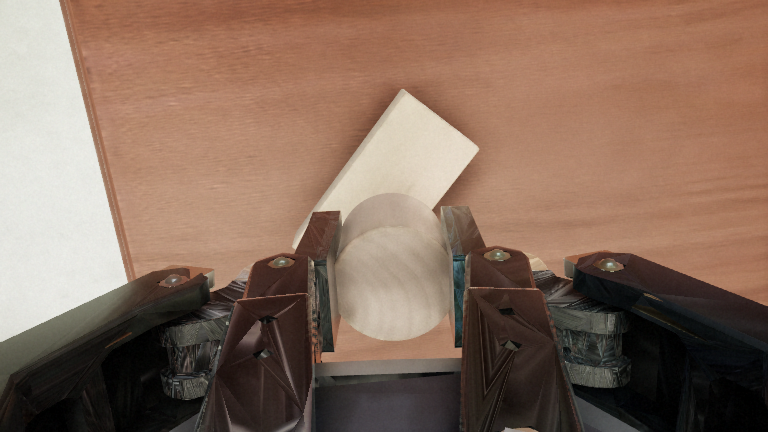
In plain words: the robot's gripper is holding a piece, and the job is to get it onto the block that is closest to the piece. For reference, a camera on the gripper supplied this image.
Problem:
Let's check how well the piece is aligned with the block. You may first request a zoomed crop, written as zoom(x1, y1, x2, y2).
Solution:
zoom(260, 42, 650, 432)
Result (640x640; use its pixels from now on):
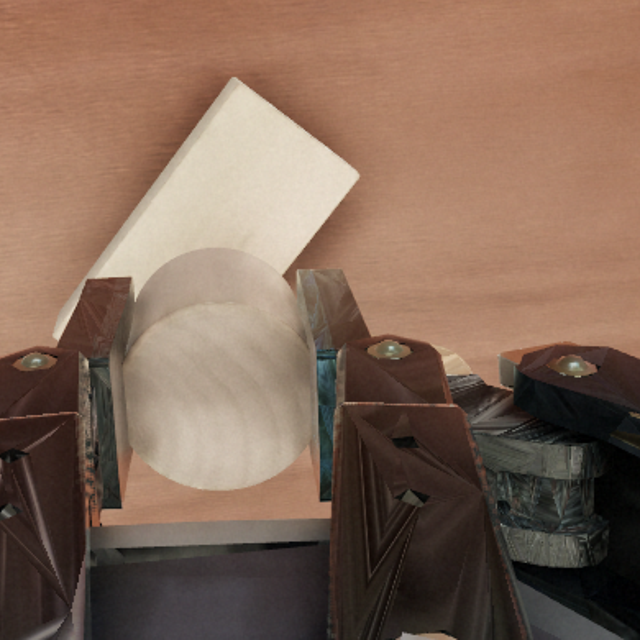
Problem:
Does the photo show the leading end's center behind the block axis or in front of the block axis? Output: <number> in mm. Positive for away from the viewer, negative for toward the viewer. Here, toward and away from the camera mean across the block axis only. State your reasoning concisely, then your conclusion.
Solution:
Leading end at (216,328), block at (204,257)
Gap along the axis ≈ 22.1 mm
Pushed straight on, it lands at (207,288)
Its miss has a component of 30.4 px away from the viewer
Scale that way ≈ 5.03 px/mm
Offset = 30.4 / 5.03 = 6.0 mm
So: 6.0
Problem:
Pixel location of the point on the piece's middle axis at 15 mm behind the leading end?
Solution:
(216,361)
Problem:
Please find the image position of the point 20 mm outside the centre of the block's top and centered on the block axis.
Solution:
(212,290)
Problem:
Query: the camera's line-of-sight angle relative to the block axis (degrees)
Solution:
16
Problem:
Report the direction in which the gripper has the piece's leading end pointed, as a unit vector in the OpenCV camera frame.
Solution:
[0.01, -0.29, 0.96]
